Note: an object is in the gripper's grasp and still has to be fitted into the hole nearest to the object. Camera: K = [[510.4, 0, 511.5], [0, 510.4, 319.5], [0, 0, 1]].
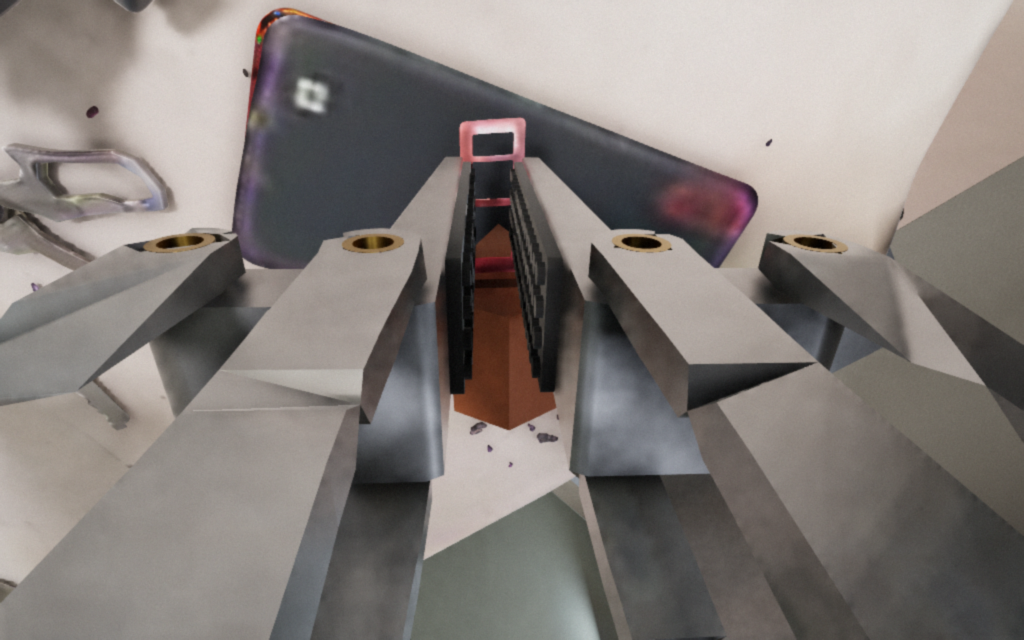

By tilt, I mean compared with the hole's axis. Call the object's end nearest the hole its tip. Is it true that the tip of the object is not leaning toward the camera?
No
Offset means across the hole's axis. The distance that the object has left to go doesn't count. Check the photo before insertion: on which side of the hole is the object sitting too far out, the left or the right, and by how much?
The left, 3.8 mm
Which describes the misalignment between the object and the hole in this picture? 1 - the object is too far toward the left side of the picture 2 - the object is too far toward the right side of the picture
1
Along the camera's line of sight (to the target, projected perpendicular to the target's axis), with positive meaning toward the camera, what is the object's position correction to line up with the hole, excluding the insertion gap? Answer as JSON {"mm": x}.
{"mm": 2.1}
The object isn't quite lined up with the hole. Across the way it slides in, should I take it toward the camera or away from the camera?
toward
